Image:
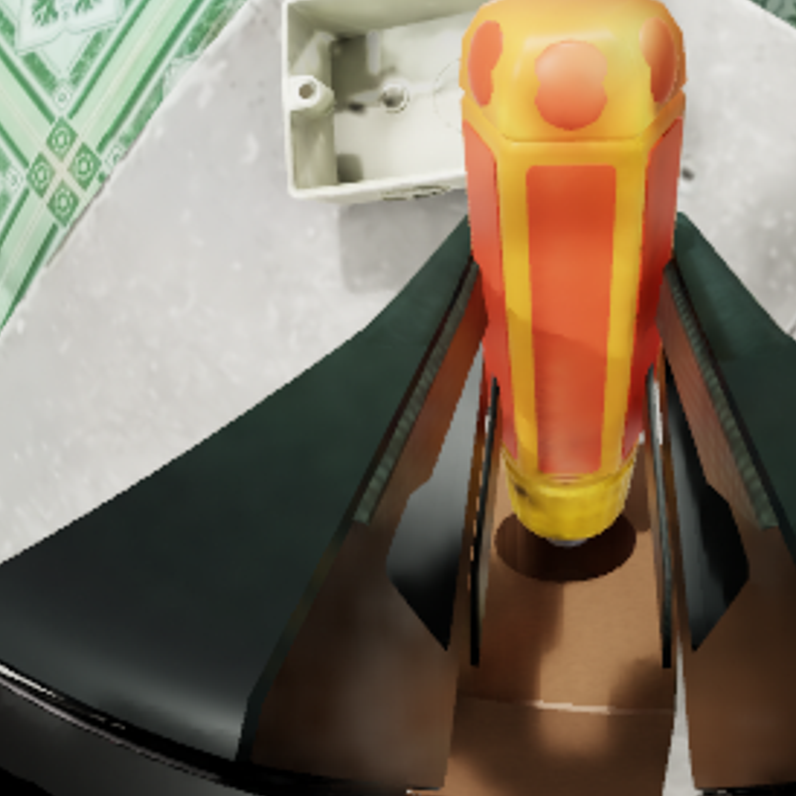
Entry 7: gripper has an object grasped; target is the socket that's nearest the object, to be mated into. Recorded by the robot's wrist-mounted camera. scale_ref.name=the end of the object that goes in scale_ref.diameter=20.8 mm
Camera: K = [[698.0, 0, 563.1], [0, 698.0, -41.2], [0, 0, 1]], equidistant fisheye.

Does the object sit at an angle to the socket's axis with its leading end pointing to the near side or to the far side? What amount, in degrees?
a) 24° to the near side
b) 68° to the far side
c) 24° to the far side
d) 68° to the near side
c

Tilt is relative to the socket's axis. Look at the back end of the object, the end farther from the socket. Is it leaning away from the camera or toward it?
Toward it

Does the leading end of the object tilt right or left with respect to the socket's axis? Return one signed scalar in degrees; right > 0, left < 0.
0

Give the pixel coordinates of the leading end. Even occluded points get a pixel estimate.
(567, 526)

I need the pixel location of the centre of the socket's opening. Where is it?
(565, 538)

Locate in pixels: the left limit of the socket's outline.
(493, 537)

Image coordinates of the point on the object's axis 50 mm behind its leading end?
(568, 374)

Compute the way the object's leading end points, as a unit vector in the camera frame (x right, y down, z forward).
[0.00, 0.96, 0.29]

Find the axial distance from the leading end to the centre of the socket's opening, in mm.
2.8 mm

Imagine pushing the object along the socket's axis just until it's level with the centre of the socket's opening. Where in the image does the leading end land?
(567, 536)
